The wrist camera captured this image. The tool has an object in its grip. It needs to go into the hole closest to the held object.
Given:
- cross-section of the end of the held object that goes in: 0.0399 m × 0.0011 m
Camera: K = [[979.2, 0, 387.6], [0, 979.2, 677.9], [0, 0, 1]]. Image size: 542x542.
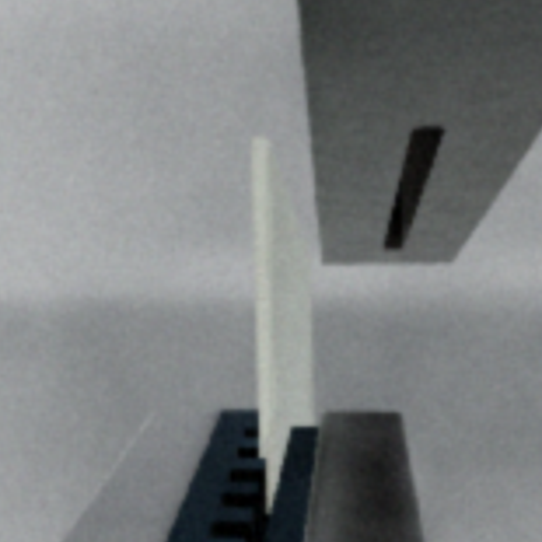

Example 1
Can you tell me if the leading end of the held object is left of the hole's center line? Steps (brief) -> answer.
Leading end at (288, 207), hole at (406, 203)
Gap along the axis ≈ 0.9 mm
Pushed straight in, it lands at (288, 194)
Its miss has a component of 117.9 px left
Scale that way ≈ 12.71 px/mm
Offset = 117.9 / 12.71 = 9.3 mm
Answer: Yes
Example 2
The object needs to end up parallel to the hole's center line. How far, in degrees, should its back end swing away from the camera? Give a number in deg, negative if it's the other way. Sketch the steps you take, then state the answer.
If it were straight, the object would be seen about 78° from end-on
It's seen about 80° from end-on
Its back end leans 80 - 78 = 2° away from the camera, so its leading end points toward the camera
Answer: -2
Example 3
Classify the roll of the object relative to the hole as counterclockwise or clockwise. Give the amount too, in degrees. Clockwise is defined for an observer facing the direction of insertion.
2° counterclockwise
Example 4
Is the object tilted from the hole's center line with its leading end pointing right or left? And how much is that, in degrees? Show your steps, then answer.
Leading end at (288, 207)
10 mm back along its center line: (291, 344)
If it were straight, that would be at (293, 343)
The difference has a component of 2.3 px left
At about 12.58 px/mm, that's 2.3 / 12.58 = 0.2 mm
Its back end leans asin(0.2 / 10) = 1° that way, so its leading end points right
Answer: 1° right
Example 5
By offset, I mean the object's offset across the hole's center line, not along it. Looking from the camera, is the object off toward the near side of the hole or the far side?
Near side
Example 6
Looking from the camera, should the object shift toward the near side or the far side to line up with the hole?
Far side
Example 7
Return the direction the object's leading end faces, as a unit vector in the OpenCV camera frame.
[0.01, -0.96, -0.26]
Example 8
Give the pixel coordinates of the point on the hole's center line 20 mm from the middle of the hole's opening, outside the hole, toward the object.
(408, 458)
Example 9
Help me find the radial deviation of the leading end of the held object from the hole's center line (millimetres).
9.9
